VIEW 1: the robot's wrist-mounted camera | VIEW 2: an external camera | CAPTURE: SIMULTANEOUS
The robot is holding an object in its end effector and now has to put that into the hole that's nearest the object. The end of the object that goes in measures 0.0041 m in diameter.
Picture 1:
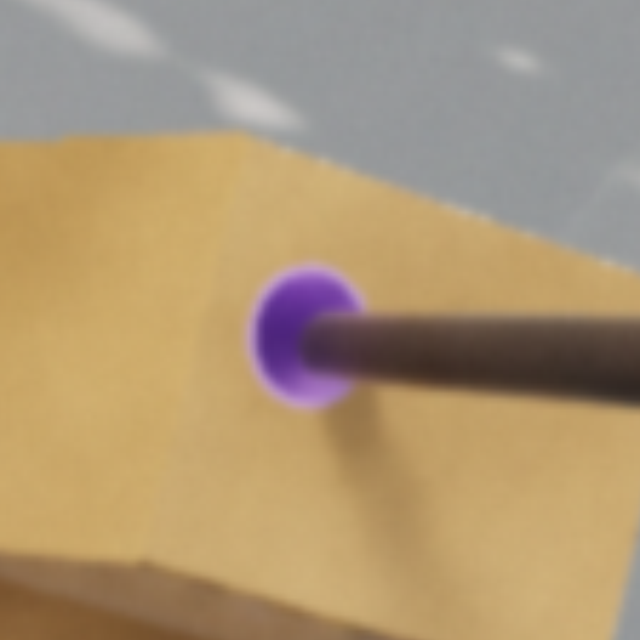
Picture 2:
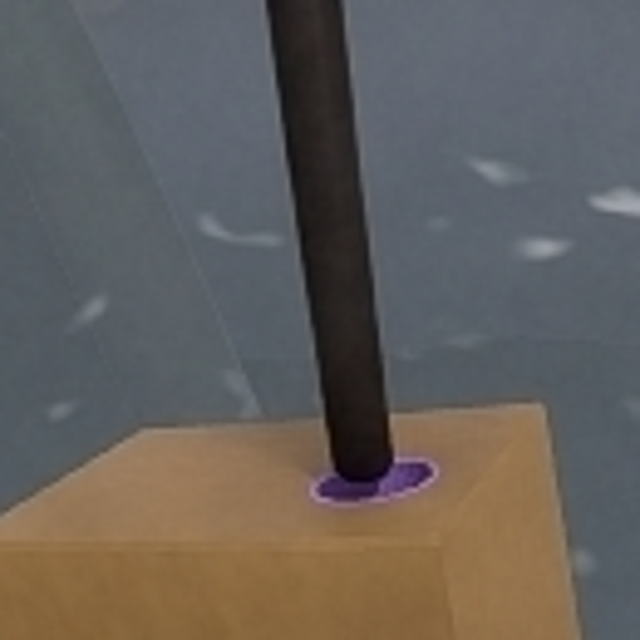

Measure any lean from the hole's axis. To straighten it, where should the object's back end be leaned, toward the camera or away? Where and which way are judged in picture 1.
It should be leaned away from the camera.

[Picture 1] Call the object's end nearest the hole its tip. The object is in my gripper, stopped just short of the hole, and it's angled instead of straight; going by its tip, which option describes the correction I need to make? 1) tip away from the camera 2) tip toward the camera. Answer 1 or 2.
2
